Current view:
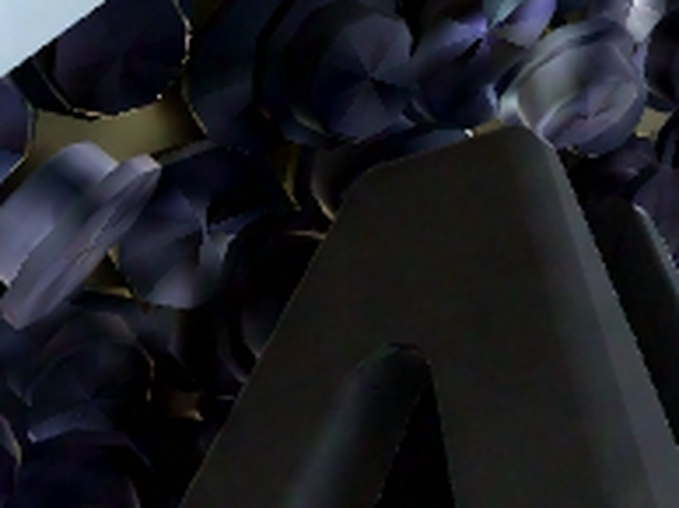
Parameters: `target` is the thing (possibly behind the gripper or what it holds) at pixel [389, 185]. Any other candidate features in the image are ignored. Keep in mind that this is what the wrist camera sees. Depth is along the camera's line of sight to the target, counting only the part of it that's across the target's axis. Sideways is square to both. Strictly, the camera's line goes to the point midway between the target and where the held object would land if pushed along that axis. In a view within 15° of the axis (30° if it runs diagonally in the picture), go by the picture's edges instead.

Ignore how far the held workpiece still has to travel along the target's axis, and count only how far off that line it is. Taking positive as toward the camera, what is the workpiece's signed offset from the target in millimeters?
+3.6 mm

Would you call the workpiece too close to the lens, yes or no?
Yes
